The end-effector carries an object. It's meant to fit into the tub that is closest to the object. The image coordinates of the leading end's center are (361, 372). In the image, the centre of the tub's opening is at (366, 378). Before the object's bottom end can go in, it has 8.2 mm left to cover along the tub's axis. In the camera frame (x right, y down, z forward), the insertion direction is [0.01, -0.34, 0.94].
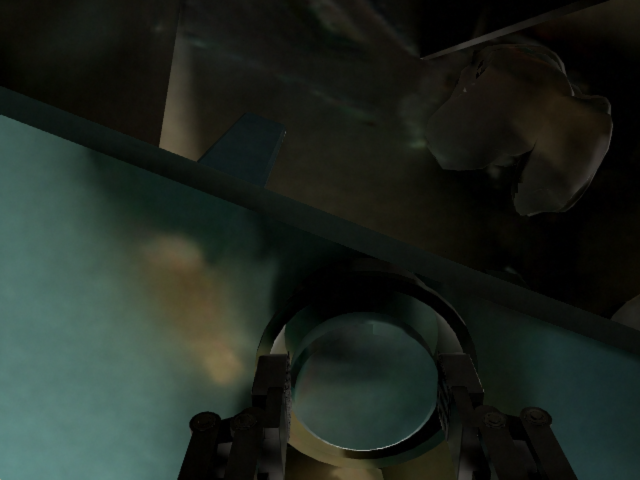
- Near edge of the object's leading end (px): (354, 310)
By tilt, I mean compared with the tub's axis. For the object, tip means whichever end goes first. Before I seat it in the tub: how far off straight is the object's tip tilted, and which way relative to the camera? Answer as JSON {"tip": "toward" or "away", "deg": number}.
{"tip": "toward", "deg": 2}
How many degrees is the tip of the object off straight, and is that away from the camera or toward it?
2°, toward the camera
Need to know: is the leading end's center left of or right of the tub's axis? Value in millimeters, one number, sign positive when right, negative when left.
-1.1
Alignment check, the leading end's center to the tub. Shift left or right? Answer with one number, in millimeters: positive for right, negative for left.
1.1
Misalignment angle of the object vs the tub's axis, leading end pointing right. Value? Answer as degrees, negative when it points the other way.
0
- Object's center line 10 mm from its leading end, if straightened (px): (363, 391)
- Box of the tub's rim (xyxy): [266, 288, 465, 459]
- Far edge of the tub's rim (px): (374, 459)
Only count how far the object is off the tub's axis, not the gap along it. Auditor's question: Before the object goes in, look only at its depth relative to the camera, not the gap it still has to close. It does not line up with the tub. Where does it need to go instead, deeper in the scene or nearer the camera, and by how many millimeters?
Deeper in the scene, 7.7 mm
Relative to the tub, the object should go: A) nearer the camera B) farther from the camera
B
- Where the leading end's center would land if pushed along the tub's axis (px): (360, 358)
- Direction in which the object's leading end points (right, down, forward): [0.01, -0.37, 0.93]
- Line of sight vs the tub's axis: 33 deg
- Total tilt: 2 deg
